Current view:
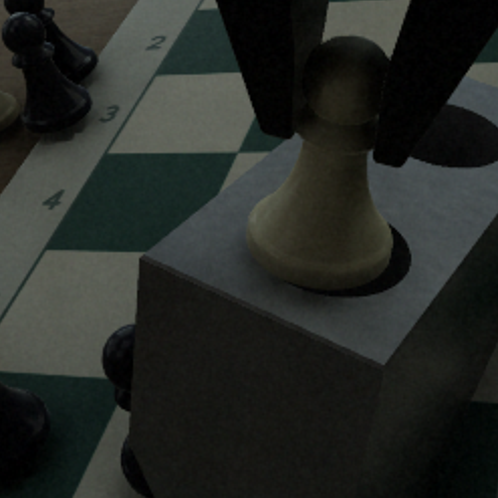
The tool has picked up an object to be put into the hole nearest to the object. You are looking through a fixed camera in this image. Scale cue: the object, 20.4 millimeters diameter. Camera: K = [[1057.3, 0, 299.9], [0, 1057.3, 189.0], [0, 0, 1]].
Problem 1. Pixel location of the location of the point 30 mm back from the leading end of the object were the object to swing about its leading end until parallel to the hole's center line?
(350, 57)
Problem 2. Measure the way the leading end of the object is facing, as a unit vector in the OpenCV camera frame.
[-0.13, 0.83, 0.54]
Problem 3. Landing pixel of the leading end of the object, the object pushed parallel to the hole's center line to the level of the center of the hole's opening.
(317, 248)
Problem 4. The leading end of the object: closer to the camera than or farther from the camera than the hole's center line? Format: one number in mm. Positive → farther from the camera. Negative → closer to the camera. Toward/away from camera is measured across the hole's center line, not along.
-1
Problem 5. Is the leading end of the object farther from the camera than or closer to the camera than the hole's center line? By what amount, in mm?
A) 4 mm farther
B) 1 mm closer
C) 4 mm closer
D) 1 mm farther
B
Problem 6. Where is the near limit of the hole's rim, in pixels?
(324, 295)
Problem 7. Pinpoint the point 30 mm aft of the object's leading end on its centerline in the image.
(351, 56)
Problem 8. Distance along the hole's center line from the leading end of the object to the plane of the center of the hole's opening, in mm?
0 mm
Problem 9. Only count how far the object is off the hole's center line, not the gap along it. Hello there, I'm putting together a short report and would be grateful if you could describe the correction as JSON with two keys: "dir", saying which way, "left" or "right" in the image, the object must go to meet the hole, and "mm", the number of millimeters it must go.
{"dir": "right", "mm": 2}
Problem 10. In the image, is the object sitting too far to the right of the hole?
No
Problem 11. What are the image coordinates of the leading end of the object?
(317, 248)
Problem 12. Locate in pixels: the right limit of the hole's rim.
(411, 260)
